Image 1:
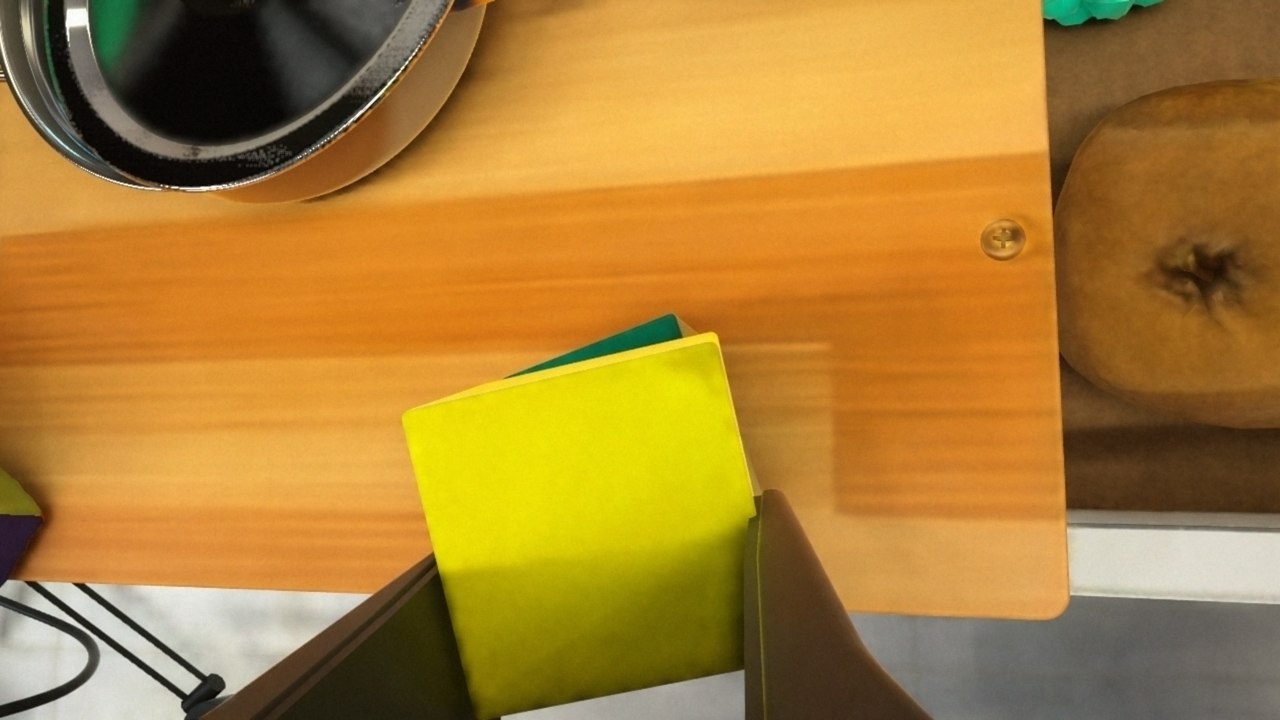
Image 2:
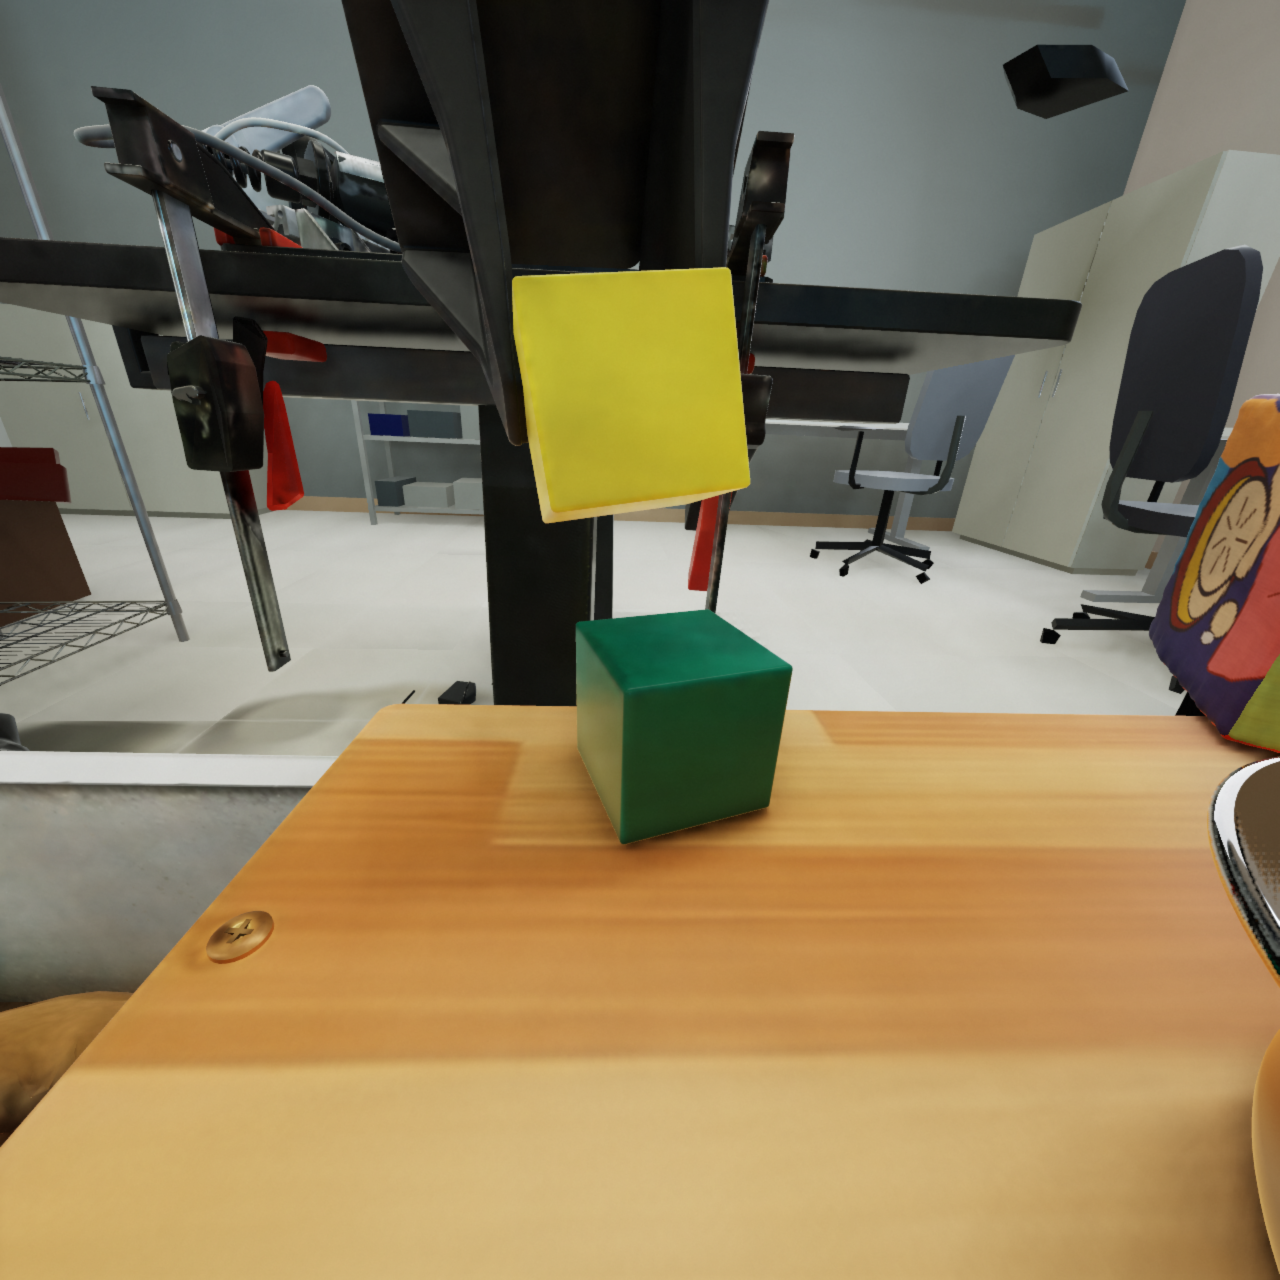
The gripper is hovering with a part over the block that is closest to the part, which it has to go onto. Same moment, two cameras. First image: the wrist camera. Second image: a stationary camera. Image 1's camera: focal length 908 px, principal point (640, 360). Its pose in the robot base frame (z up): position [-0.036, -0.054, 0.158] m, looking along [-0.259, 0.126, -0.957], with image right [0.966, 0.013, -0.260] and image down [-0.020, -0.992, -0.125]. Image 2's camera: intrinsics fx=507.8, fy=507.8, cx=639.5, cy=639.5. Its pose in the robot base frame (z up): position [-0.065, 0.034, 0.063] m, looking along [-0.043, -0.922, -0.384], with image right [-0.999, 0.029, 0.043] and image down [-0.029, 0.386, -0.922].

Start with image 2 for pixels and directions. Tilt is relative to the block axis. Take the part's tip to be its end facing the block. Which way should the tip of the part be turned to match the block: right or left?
Left
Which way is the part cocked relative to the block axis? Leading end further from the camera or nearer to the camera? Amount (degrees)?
nearer, 10.4 deg
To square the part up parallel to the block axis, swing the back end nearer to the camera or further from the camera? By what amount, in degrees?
nearer, 10.4 deg
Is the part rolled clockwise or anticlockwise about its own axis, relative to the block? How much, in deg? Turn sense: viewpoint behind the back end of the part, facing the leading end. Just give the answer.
clockwise, 6.7 deg
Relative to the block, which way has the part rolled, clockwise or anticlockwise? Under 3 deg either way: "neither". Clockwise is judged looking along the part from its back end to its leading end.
clockwise
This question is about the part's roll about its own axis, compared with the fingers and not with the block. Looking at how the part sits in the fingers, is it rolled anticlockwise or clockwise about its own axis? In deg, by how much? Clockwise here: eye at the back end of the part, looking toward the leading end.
anticlockwise, 1.4 deg
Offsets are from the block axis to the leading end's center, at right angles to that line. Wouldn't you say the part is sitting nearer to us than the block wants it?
No
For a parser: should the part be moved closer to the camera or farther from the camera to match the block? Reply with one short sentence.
It should be moved closer to the camera.
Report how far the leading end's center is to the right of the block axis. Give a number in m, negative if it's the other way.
-0.0085
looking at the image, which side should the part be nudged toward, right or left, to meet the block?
right
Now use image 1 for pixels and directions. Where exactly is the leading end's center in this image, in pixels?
(624, 476)
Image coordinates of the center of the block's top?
(612, 436)
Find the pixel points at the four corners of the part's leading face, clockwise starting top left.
(480, 384), (716, 330), (770, 569), (535, 616)
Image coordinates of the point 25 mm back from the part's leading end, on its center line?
(598, 527)
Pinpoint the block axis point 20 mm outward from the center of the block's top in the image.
(567, 428)
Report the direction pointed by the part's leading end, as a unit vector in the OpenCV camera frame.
[0.08, -0.06, 0.99]
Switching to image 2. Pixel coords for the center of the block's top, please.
(676, 641)
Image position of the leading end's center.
(634, 507)
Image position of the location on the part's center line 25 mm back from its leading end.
(611, 346)
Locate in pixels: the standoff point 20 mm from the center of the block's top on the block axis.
(684, 526)
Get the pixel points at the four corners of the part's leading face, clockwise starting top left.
(551, 513), (752, 486), (688, 504), (543, 524)
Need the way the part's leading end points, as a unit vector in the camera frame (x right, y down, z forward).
[0.14, 0.97, 0.20]
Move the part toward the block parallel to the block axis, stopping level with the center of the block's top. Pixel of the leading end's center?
(629, 627)
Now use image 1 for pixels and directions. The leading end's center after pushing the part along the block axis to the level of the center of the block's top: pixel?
(666, 476)
